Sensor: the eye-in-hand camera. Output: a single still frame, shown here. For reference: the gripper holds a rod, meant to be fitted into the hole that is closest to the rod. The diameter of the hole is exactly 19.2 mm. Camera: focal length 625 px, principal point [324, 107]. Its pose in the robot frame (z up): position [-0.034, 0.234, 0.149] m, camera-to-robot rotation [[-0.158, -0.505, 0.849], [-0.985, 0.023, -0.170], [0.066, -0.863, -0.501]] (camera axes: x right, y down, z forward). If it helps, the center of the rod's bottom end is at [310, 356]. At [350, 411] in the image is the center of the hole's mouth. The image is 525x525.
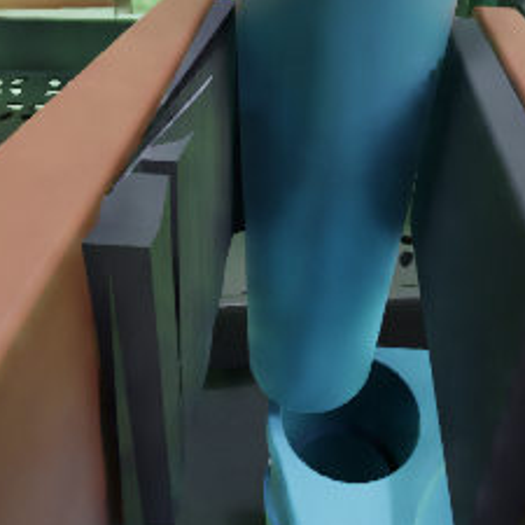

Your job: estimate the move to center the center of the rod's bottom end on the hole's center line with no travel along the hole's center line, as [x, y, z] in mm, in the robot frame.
[-6.9, -5.0, 0.0]
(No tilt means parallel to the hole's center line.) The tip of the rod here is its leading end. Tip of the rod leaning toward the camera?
No
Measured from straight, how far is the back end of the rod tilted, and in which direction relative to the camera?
7°, toward the camera
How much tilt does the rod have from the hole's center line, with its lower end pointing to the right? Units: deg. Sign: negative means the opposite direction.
-1
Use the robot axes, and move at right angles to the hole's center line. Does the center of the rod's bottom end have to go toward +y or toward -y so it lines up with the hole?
-y
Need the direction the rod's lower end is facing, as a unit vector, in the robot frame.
[0.12, -0.02, -0.99]
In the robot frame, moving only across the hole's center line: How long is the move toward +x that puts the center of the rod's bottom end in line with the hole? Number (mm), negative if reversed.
-6.9
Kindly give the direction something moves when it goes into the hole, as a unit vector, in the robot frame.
[0.00, 0.00, -1.00]
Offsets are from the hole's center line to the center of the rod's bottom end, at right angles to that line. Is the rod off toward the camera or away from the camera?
away from the camera
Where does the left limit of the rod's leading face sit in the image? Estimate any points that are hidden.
[250, 348]
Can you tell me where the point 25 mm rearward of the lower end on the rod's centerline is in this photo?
[321, 242]
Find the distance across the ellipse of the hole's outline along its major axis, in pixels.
142
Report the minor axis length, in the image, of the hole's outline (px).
126
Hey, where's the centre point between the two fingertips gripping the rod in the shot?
[335, 120]
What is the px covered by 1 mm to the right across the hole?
7.2
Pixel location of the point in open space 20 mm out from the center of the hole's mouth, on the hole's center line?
[364, 310]
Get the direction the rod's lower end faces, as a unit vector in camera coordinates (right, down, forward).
[-0.07, 0.79, 0.60]
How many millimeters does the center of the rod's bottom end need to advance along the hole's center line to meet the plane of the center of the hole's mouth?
3.3 mm
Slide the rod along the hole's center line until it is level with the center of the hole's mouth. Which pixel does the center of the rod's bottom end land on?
[308, 371]
